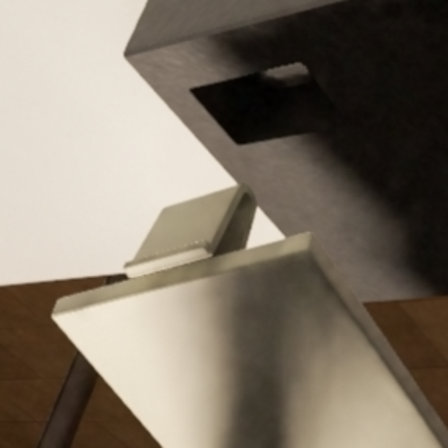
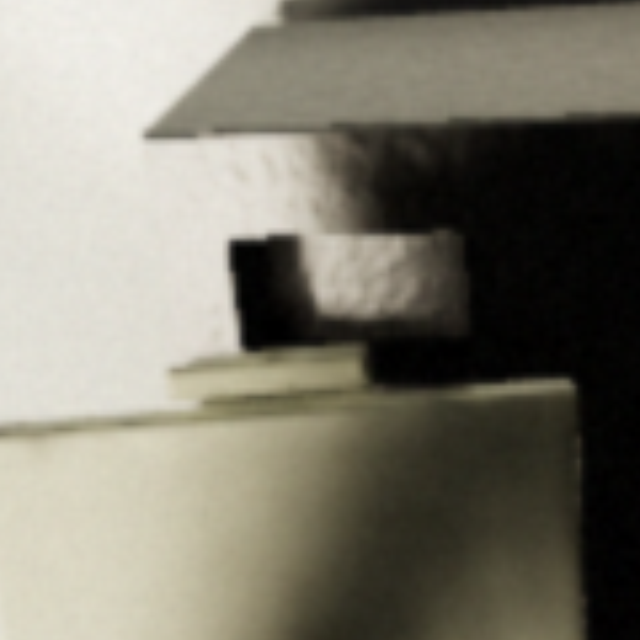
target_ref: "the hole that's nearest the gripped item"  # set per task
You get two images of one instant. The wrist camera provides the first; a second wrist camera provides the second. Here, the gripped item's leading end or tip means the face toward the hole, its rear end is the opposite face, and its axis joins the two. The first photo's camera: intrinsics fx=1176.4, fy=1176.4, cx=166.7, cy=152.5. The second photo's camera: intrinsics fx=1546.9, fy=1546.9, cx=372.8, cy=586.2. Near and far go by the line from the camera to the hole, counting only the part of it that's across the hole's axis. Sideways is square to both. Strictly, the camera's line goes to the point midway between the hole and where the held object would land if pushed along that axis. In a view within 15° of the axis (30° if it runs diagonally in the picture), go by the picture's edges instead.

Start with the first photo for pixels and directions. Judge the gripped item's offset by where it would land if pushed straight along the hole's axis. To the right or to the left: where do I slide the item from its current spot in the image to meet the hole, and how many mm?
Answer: To the right, 2.0 mm

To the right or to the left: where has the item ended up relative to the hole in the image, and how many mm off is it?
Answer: To the left, 2.0 mm

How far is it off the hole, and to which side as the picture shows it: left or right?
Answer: 2.0 mm to the left

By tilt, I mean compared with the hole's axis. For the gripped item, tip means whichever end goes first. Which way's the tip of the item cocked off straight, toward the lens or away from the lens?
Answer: Away
